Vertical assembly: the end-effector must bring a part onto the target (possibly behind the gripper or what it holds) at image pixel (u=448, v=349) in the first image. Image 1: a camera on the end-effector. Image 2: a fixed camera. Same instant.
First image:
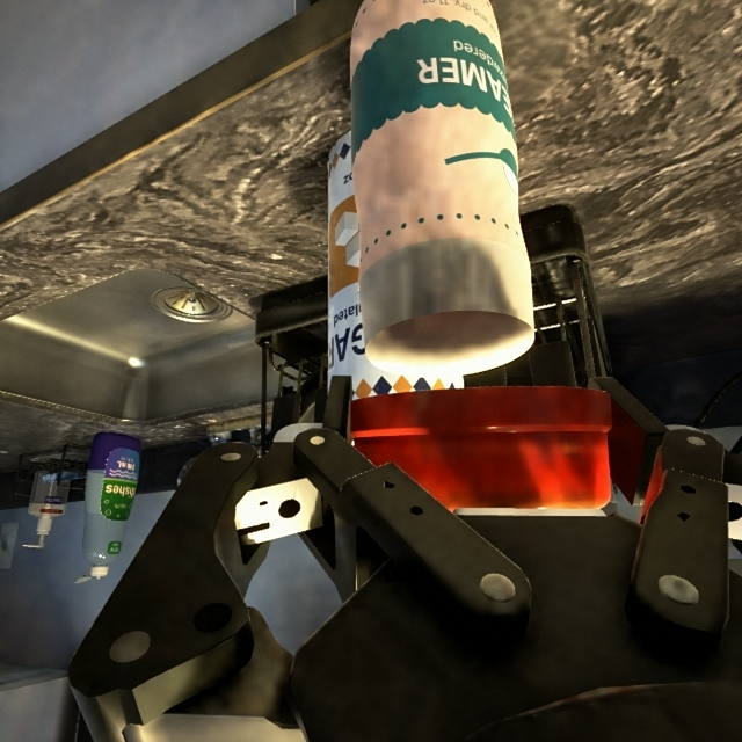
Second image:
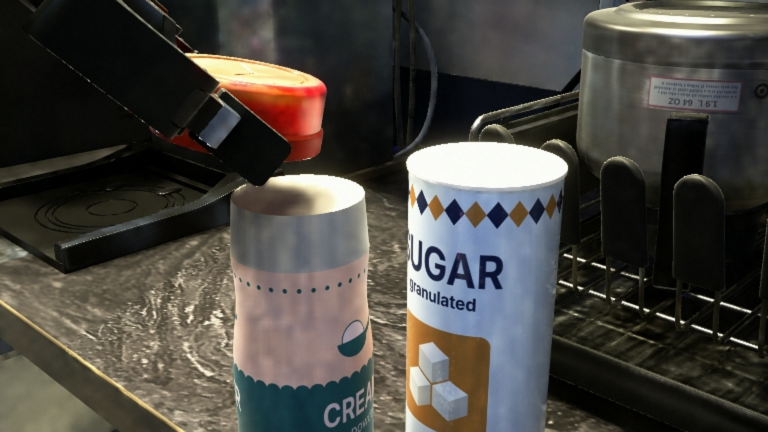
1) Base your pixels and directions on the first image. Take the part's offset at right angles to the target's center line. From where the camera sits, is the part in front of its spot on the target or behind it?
in front
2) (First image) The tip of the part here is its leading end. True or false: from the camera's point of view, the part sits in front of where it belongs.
True
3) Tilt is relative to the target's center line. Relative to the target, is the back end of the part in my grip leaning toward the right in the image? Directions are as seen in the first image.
No
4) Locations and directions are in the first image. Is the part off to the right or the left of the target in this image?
The right
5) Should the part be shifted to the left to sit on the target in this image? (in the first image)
Yes
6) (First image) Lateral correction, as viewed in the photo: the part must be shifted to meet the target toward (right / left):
Left
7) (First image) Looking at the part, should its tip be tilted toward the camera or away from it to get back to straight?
away
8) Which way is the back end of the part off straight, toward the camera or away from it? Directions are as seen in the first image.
Away from the camera, by 10°.
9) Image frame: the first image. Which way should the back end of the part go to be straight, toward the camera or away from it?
Toward the camera, by 10°.
